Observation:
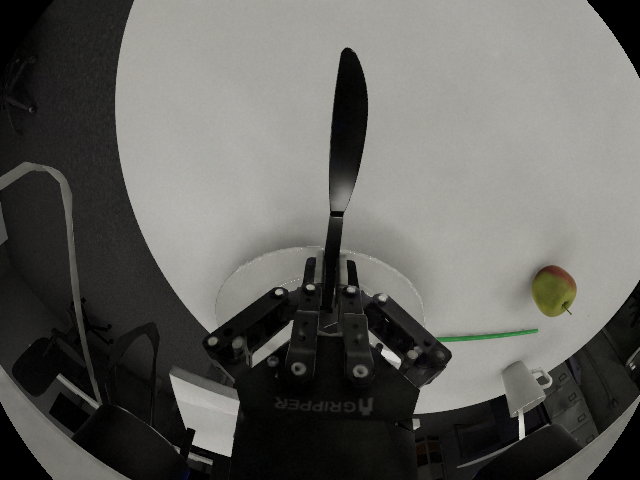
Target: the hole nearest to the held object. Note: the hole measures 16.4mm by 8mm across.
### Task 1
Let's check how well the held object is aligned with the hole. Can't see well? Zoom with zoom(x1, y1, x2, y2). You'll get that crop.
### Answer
zoom(270, 240, 370, 340)
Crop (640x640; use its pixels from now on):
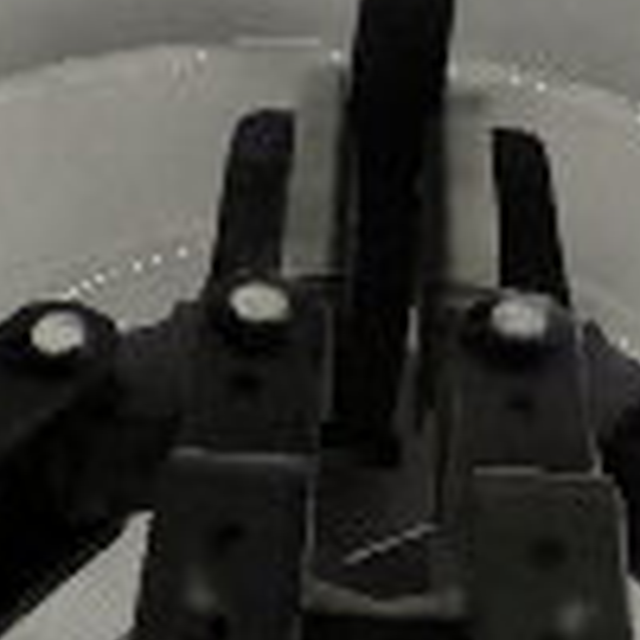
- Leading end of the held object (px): [348, 440]
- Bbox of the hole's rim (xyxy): [291, 424, 403, 470]
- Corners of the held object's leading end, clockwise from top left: [310, 430], [386, 432], [386, 450], [310, 448]
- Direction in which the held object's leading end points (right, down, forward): [-0.05, 0.71, 0.70]
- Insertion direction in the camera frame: [-0.10, 0.86, 0.50]
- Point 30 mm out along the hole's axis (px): [370, 296]
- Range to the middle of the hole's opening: 23.7 cm
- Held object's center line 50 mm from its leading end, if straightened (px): [390, 168]
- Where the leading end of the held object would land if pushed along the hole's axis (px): [347, 450]
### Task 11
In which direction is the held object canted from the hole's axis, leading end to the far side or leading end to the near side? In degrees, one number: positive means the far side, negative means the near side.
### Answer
14
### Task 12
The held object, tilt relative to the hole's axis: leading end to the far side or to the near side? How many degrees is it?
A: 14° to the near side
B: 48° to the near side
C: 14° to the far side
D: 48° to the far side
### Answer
C
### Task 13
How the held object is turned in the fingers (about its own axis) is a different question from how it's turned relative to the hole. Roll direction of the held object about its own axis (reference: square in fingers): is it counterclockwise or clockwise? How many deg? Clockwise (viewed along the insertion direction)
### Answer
Counterclockwise, 2°
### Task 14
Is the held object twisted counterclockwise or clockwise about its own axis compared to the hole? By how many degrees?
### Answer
Counterclockwise, 1°
